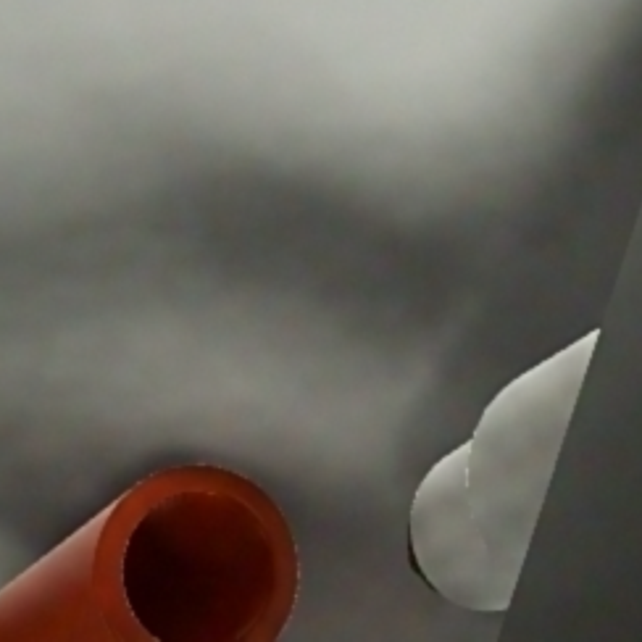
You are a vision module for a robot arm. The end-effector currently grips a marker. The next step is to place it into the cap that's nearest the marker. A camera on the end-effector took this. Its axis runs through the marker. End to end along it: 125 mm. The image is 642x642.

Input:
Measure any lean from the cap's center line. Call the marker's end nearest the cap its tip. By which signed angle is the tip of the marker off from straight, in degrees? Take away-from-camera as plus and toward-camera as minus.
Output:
+7°

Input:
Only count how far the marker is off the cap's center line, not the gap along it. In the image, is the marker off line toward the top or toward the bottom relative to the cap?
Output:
Toward the bottom

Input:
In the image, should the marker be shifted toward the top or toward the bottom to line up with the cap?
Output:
Toward the top

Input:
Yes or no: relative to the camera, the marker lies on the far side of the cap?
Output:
Yes

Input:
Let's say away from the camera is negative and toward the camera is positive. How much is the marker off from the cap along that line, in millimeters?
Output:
-5 mm
